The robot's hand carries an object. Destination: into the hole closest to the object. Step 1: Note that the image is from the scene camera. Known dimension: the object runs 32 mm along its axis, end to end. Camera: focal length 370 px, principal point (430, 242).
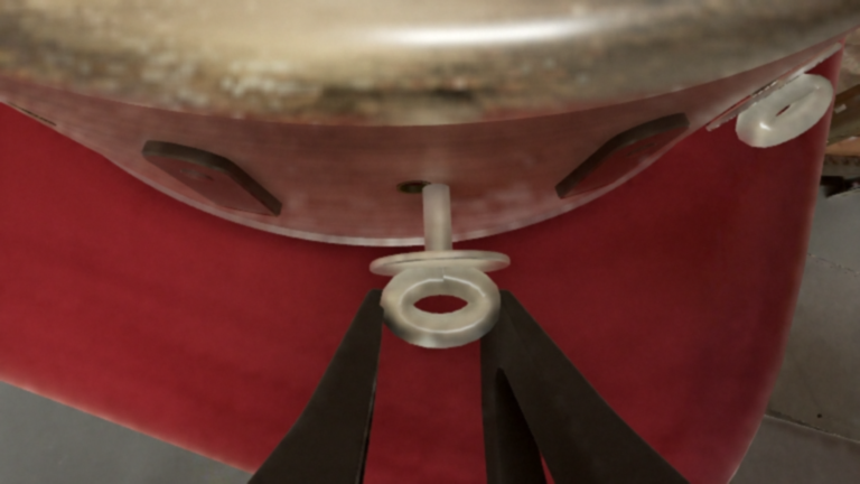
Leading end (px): (436, 188)
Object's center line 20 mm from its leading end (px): (440, 286)
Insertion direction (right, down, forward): [-0.06, -0.98, 0.18]
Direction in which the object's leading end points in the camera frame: [-0.04, -0.98, 0.19]
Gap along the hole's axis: 1.3 mm
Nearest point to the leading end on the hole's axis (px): (414, 194)
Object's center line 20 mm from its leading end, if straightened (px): (442, 286)
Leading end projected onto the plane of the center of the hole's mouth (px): (435, 182)
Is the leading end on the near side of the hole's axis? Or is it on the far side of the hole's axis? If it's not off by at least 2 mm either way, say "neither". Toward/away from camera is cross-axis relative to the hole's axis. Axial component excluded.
Near side
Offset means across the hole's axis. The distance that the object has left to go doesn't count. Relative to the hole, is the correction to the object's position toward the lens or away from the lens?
Away from the lens
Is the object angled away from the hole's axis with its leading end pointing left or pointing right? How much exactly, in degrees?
1° right
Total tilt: 1°
